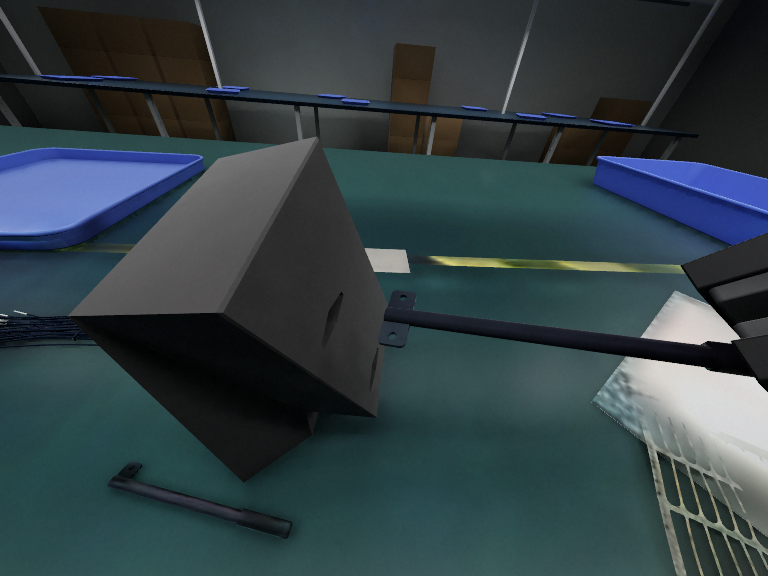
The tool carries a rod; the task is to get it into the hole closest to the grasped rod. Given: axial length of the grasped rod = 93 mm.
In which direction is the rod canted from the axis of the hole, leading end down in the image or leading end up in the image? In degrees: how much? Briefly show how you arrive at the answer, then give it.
Leading end at (385, 314)
50 mm back along its center line: (597, 342)
If it were straight, that would be at (594, 311)
The difference has a component of 31.2 px down in the image
At about 4.46 px/mm, that's 31.2 / 4.46 = 7.0 mm
Its back end leans asin(7.0 / 50) = 8° that way, so its leading end points up in the image
Final answer: up, 8°

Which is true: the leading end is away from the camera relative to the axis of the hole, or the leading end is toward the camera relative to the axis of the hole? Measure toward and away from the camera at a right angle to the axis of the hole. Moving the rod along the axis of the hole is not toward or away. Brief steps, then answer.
Leading end at (385, 314), hole at (332, 316)
Gap along the axis ≈ 18.2 mm
Pushed straight in, it lands at (327, 315)
Its miss has a component of 5.9 px toward the camera
Scale that way ≈ 1.51 px/mm
Offset = 5.9 / 1.51 = 3.9 mm
Final answer: toward

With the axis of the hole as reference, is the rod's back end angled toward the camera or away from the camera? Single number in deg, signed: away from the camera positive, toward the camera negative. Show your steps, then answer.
If it were straight, the rod would be seen about 75° from end-on
It's seen about 74° from end-on
Its back end leans 75 - 74 = 1° toward the camera, so its leading end points away from the camera
Final answer: -1
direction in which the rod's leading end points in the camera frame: [-0.95, -0.09, 0.29]
